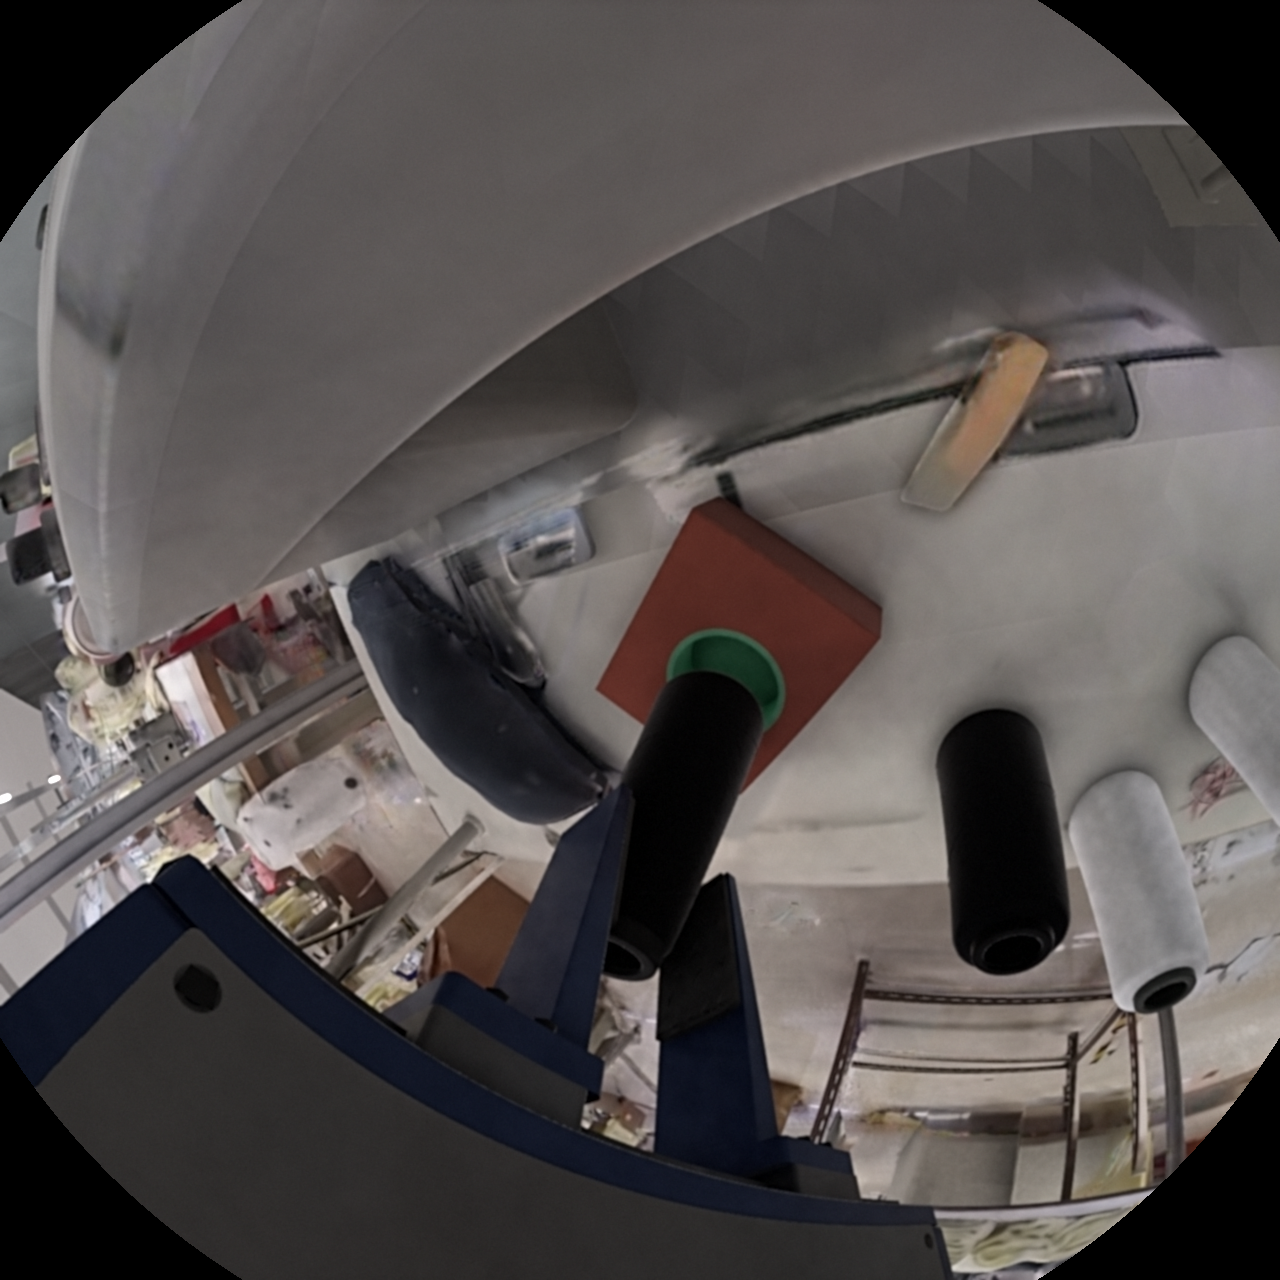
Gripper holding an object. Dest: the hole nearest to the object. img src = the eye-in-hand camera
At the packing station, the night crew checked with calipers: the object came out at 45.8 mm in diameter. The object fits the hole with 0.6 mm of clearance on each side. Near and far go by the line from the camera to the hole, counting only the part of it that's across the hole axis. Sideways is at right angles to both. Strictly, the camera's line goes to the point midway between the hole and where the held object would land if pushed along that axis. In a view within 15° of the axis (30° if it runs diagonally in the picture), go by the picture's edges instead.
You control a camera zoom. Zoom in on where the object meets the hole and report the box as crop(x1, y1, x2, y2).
crop(380, 600, 900, 1120)
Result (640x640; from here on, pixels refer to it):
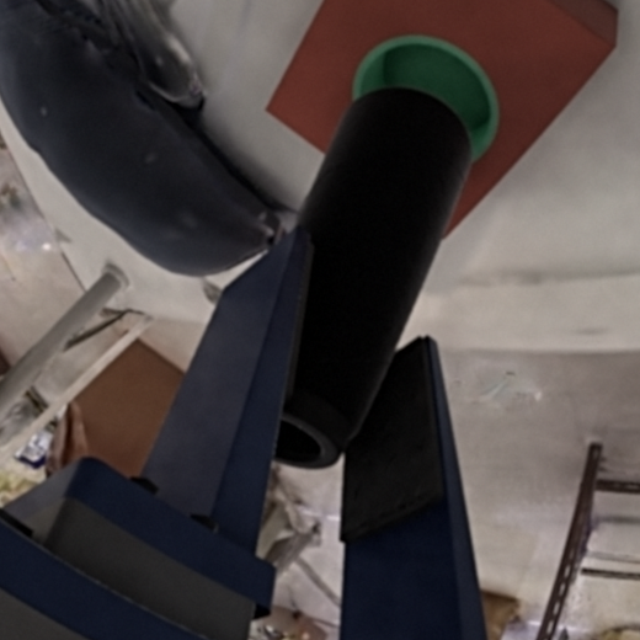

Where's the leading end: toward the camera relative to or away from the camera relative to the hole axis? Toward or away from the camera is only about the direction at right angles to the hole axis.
away

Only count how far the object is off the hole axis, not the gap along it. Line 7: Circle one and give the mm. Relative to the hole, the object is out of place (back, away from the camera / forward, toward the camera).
Back, away from the camera, 7.7 mm

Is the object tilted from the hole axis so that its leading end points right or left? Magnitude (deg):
left, 7 degrees

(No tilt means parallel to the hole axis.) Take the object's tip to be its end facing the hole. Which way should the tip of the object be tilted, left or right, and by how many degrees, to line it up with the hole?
Right, 7 degrees
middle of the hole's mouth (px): (423, 108)
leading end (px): (406, 140)
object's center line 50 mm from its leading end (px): (364, 241)
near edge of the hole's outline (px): (457, 56)
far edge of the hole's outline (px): (393, 153)
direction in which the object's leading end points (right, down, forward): [0.34, -0.44, 0.83]
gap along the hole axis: 0.0101 m
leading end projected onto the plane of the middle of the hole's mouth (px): (416, 125)
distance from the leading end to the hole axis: 0.0078 m
